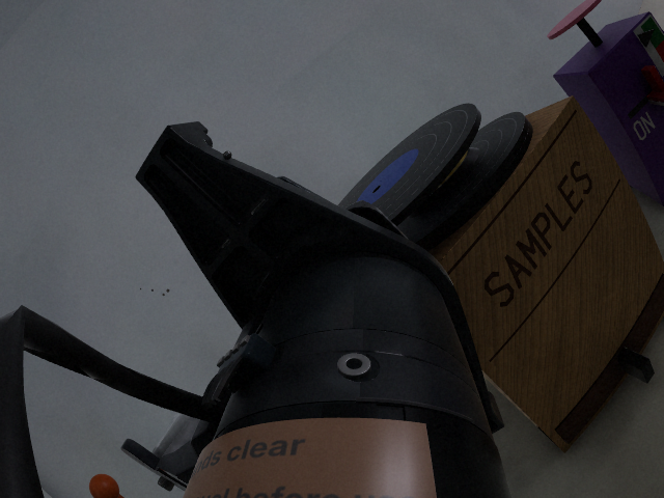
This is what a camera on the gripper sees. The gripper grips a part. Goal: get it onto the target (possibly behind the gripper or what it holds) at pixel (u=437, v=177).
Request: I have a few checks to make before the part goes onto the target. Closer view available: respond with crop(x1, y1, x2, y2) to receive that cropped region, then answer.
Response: crop(220, 60, 550, 390)
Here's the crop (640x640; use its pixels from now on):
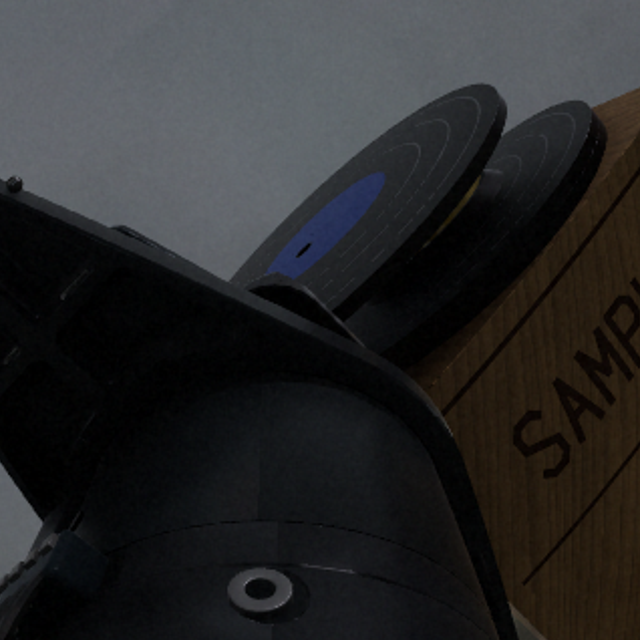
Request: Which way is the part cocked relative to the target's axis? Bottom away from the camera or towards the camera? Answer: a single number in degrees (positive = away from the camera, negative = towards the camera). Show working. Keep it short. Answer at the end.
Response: If it were straight, the part would be seen about 84° from end-on
It's seen about 77° from end-on
Its rear end leans 84 - 77 = 7° towards the camera, so its bottom points away from the camera
=> 7
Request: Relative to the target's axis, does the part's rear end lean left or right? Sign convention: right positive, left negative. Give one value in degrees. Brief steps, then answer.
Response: Bottom at (328, 239)
10 mm back along its center line: (308, 218)
If it were straight, that would be at (307, 218)
The difference has a component of 0.9 px right
At about 2.95 px/mm, that's 0.9 / 2.95 = 0.3 mm
Its rear end leans asin(0.3 / 10) = 2° that way, so its bottom points left
=> 2
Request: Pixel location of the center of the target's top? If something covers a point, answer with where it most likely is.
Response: (421, 227)
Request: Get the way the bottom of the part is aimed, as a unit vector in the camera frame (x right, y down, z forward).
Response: [0.72, 0.66, 0.23]
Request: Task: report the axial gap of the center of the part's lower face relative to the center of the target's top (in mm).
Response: 21.9
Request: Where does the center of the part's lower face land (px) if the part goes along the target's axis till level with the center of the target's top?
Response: (373, 285)
